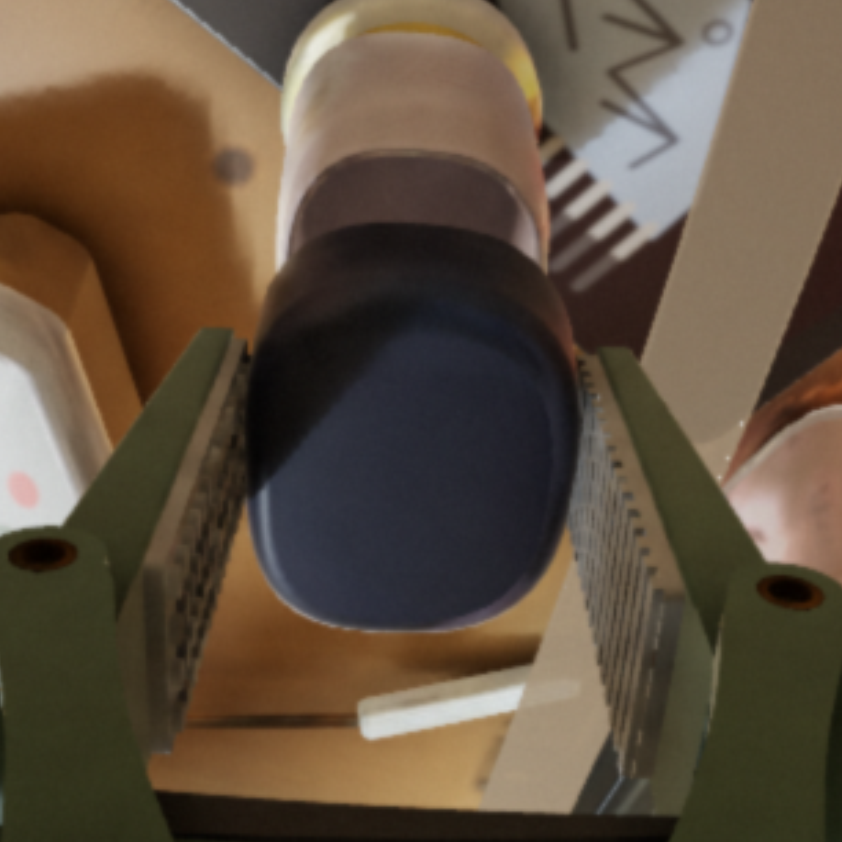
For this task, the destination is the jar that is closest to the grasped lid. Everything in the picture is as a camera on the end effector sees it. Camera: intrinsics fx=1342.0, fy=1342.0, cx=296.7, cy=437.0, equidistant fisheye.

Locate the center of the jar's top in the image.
[412, 307]
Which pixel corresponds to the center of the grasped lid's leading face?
[412, 408]
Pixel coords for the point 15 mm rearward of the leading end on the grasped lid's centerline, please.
[411, 477]
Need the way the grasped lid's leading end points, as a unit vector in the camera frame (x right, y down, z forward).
[0.07, -0.63, 0.77]
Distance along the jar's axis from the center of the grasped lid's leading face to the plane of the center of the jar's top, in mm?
19.8 mm
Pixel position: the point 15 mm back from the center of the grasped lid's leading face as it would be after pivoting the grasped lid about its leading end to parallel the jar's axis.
[412, 476]
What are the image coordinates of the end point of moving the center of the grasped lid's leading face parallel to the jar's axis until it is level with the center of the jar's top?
[411, 330]
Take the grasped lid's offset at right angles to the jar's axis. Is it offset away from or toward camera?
Away
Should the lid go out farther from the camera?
No
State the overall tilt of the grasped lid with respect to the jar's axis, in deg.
1 deg
